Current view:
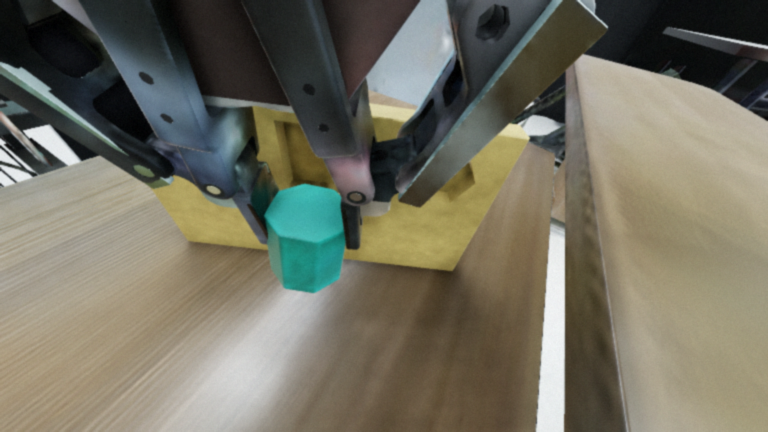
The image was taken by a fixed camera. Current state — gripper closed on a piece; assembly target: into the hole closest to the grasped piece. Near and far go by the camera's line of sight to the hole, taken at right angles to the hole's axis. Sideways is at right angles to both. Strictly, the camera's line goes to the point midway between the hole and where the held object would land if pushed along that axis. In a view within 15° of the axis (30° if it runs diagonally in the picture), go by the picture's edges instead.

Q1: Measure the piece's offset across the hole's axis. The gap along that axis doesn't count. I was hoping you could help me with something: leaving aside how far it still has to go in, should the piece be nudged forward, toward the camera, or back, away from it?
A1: forward
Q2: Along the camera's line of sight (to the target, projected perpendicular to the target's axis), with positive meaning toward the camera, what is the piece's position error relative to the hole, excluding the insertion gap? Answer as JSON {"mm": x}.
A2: {"mm": -18}
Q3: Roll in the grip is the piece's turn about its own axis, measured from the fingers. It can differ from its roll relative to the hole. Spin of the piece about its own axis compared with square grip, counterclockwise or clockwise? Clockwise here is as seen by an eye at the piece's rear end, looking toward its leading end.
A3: clockwise
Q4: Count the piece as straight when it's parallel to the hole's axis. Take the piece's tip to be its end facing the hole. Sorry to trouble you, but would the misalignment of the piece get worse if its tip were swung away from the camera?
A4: Yes
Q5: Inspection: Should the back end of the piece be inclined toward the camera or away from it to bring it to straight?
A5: The back end should be inclined 2.6° away from the camera.
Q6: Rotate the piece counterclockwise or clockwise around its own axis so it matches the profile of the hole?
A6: counterclockwise
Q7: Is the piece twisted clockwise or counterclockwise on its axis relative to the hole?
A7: clockwise
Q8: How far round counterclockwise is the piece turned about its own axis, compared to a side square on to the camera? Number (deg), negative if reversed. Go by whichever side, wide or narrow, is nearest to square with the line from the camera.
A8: 12.3
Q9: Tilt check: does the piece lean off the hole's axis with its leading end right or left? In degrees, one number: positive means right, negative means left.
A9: 1.0
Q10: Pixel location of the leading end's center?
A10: (318, 214)
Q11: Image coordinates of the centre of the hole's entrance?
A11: (316, 162)
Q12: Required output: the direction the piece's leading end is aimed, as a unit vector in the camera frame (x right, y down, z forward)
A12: [0.05, -0.67, 0.74]
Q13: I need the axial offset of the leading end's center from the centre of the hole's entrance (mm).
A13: 20 mm
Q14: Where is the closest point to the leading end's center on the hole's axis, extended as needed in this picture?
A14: (306, 184)
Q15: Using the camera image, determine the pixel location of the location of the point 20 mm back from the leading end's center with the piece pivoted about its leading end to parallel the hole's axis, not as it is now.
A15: (308, 241)
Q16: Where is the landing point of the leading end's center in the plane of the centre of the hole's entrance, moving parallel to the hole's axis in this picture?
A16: (326, 192)
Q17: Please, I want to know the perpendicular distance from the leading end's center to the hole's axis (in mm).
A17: 22 mm
